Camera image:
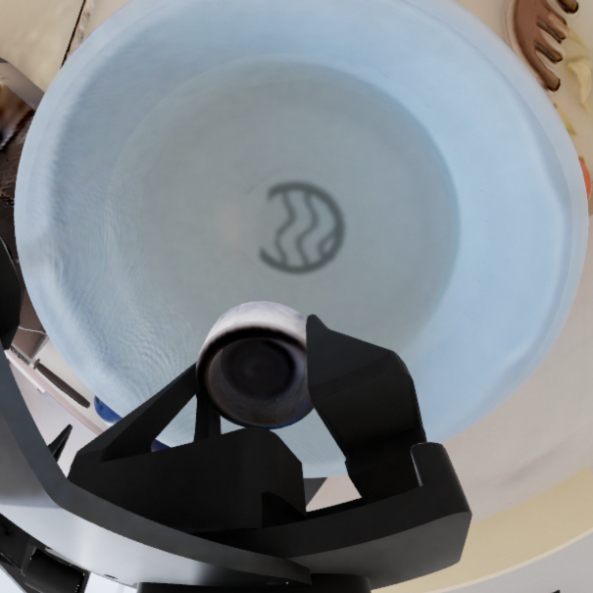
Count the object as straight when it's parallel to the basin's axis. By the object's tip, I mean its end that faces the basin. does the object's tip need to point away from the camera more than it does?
no
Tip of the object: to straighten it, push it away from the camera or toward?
Toward
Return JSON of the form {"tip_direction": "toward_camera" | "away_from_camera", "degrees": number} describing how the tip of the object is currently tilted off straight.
{"tip_direction": "away_from_camera", "degrees": 12}
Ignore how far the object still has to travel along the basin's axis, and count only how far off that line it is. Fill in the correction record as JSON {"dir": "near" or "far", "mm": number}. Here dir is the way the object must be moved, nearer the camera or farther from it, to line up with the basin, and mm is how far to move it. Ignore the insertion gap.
{"dir": "near", "mm": 30.4}
